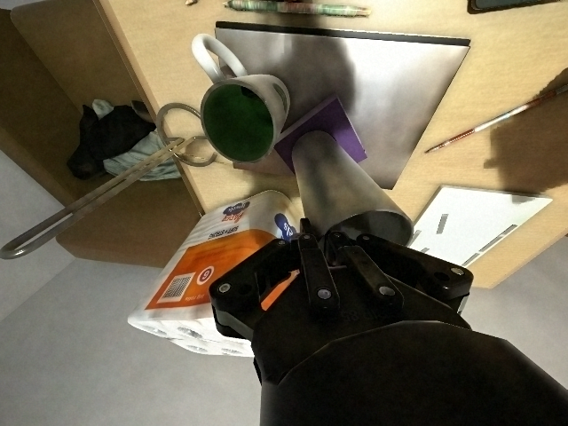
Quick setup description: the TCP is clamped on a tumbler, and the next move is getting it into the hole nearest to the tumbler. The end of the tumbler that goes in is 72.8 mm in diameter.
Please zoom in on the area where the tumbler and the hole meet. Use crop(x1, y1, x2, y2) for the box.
crop(210, 100, 390, 280)
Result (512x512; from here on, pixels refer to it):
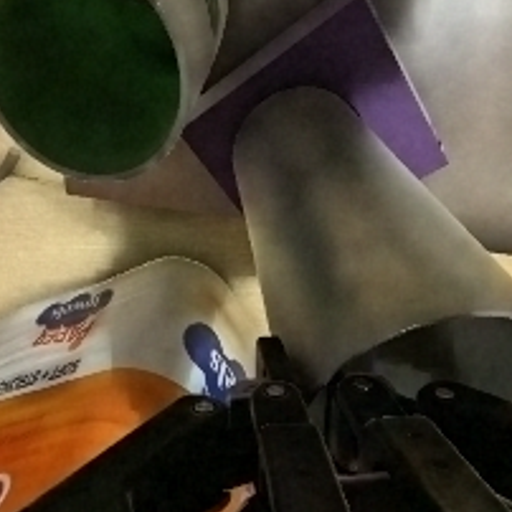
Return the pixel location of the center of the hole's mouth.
(300, 153)
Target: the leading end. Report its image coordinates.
(295, 152)
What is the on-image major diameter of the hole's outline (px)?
132 px
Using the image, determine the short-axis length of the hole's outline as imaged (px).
123 px
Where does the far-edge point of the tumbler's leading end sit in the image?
(291, 209)
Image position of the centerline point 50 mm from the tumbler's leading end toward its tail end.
(316, 193)
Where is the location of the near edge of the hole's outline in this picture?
(306, 85)
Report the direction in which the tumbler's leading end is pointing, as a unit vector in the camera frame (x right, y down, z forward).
[-0.08, -0.64, 0.76]
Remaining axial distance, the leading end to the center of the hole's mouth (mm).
Unclear at this size: probably 5 to 38 mm. A closer look would settle it.
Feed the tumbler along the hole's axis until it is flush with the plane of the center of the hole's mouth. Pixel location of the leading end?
(296, 145)
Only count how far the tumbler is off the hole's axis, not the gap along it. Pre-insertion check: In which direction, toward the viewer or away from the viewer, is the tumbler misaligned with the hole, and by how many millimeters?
Toward the viewer, 5 mm
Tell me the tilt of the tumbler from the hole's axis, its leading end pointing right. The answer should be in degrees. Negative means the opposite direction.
-14
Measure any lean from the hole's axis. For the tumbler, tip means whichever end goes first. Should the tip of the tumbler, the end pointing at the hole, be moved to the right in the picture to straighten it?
Yes
